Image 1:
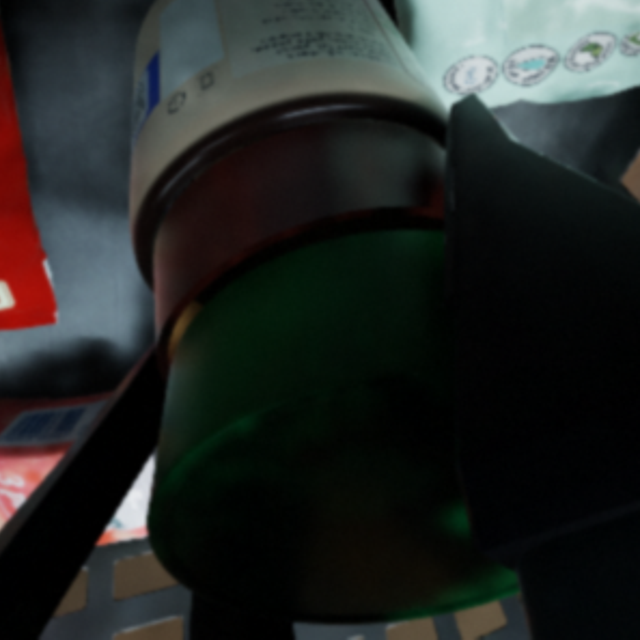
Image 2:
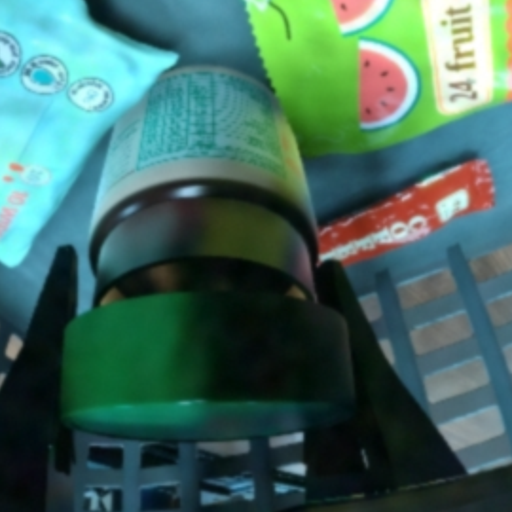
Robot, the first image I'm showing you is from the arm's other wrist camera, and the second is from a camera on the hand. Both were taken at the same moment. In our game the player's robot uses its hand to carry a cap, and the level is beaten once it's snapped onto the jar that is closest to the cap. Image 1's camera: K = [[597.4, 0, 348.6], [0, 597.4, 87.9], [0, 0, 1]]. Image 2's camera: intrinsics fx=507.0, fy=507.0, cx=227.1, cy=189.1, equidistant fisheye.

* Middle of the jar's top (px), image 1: (342, 327)
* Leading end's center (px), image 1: (383, 381)
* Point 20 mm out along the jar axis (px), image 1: (378, 455)
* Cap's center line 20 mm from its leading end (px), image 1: (402, 521)
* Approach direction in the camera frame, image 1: [-0.26, -0.61, 0.75]
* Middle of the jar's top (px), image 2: (204, 328)
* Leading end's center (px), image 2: (205, 344)
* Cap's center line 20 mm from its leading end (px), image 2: (208, 426)
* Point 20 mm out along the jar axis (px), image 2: (206, 398)
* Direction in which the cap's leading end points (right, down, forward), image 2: [-0.05, -0.83, 0.56]
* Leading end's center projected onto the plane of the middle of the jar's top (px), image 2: (205, 315)
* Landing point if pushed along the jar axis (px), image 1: (368, 333)
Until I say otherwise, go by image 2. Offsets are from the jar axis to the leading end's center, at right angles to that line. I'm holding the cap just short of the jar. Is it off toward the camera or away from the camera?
It's off toward the camera.
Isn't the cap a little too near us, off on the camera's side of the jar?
Yes
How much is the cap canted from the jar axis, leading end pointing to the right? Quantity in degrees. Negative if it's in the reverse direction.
-1
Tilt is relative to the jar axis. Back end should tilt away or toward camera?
toward
